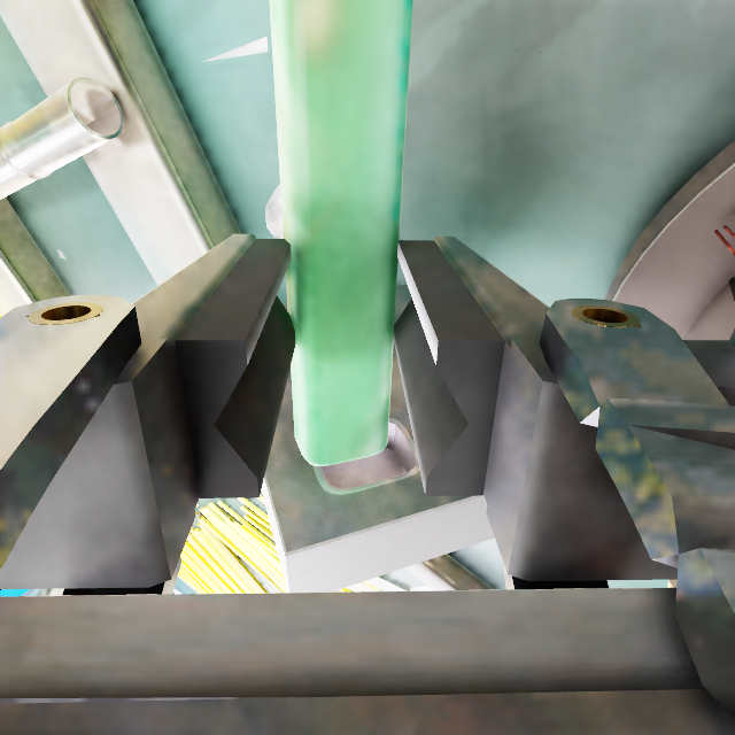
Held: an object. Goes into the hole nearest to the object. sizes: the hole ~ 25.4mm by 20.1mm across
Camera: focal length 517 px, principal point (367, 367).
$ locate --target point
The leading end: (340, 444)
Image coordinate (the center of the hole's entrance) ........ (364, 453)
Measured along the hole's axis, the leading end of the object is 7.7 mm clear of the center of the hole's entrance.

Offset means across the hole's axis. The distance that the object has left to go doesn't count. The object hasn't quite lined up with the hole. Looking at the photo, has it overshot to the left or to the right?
It has overshot to the left.
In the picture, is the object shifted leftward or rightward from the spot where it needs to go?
It's shifted leftward.
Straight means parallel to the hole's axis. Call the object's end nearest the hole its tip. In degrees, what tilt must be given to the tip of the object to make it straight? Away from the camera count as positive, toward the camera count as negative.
+10°
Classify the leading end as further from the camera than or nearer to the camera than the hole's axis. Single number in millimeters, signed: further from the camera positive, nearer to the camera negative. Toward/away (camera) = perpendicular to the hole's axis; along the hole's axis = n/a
-4.0
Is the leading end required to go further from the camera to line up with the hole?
yes
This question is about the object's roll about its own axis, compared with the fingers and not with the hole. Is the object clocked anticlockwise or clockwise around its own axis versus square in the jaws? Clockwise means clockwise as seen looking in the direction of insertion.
anticlockwise
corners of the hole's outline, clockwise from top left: (308, 438), (393, 417), (423, 469), (330, 494)
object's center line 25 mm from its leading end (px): (340, 357)
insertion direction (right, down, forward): [-0.03, 0.78, 0.63]
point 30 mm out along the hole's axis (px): (368, 366)
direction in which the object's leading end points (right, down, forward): [-0.02, 0.88, 0.48]
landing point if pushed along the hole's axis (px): (340, 464)
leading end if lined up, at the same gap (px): (365, 433)
